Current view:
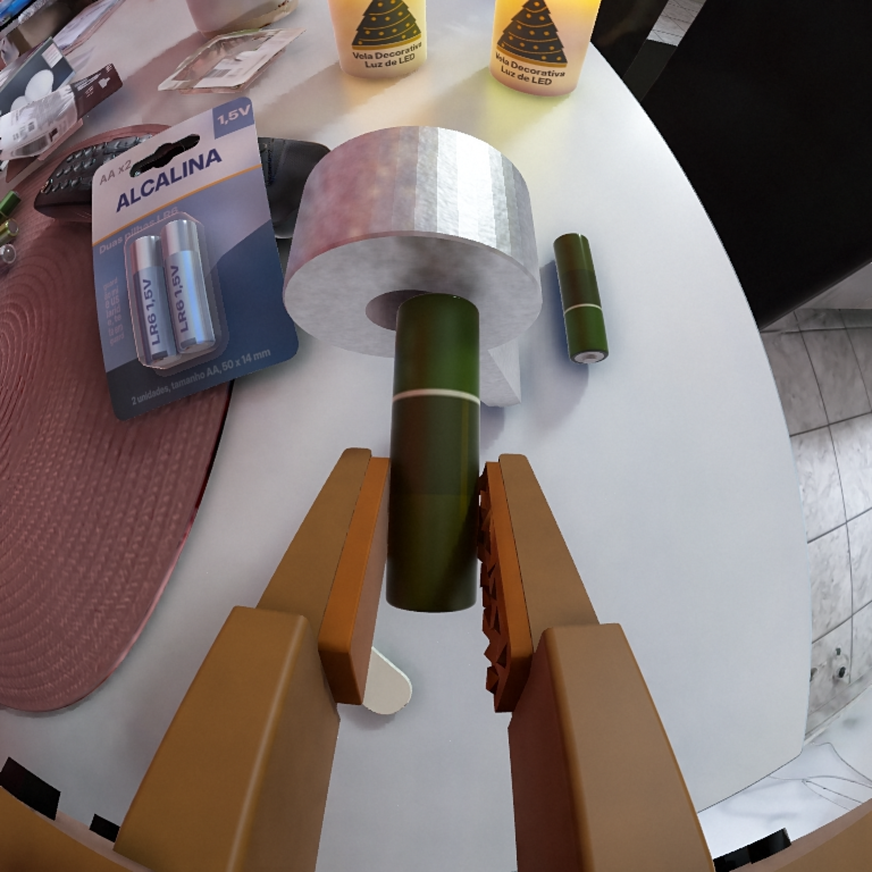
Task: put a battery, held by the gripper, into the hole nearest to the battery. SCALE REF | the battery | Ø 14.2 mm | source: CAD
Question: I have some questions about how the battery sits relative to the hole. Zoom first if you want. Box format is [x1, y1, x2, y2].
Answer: [240, 220, 700, 680]
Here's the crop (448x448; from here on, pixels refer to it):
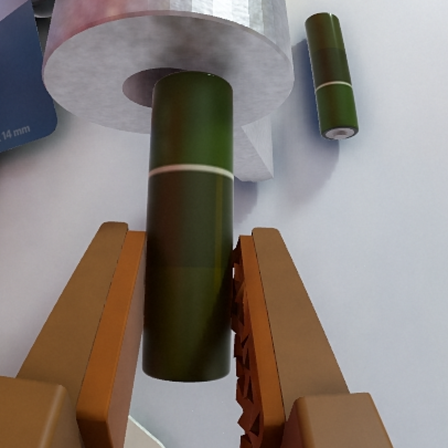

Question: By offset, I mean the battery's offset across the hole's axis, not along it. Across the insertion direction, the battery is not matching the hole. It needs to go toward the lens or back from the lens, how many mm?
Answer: Back from the lens, 5.4 mm.

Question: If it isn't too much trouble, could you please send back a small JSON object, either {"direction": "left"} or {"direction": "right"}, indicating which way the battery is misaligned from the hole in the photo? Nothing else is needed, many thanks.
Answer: {"direction": "right"}

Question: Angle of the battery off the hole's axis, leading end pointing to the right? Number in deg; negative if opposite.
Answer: 1

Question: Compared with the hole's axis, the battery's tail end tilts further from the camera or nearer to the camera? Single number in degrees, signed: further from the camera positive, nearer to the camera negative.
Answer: 1
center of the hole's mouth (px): [167, 90]
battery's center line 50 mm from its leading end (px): [186, 373]
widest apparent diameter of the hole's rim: 91 px
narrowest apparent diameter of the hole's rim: 42 px
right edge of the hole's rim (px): [212, 91]
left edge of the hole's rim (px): [122, 90]
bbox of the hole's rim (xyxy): [122, 67, 212, 109]
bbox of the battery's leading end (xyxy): [156, 63, 229, 97]
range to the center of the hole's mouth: 8.1 cm
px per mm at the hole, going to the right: 5.2
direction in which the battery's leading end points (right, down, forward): [0.02, -0.98, 0.18]
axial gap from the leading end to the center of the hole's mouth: 0.8 mm
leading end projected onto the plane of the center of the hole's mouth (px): [193, 77]
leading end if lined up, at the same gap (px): [167, 94]
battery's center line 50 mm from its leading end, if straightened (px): [190, 374]
